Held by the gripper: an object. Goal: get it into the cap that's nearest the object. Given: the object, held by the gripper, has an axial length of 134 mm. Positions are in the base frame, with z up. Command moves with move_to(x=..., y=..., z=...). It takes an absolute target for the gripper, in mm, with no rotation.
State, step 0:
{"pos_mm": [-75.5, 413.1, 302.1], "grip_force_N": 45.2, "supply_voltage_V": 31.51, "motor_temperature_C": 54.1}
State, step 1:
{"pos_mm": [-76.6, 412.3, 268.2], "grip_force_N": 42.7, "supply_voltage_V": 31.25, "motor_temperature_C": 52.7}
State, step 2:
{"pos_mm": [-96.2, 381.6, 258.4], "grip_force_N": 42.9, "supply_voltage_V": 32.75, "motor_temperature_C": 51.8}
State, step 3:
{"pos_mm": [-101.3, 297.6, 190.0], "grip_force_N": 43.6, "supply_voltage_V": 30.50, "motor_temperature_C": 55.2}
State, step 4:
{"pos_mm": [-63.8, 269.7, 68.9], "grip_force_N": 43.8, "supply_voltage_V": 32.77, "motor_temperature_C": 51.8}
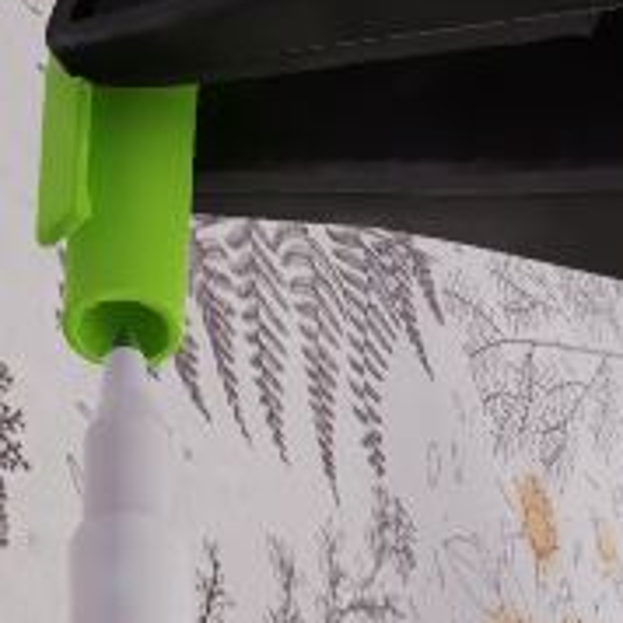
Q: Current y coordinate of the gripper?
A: 269.7
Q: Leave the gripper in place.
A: move_to(x=-63.8, y=269.7, z=68.9)
